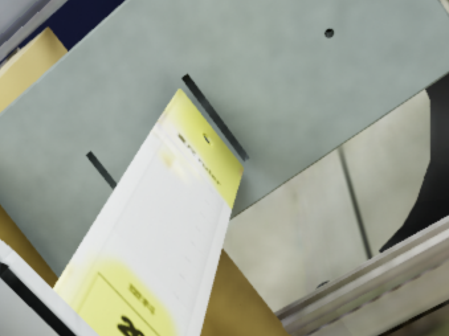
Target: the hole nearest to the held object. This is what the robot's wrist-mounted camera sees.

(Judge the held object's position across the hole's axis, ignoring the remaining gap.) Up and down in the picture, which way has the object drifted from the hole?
Down

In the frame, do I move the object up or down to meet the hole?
up

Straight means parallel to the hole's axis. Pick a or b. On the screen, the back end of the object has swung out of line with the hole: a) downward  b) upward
a

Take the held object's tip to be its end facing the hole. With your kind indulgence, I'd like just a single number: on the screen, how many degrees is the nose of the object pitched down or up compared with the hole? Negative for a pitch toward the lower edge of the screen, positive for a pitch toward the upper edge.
+4°

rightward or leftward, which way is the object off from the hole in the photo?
leftward
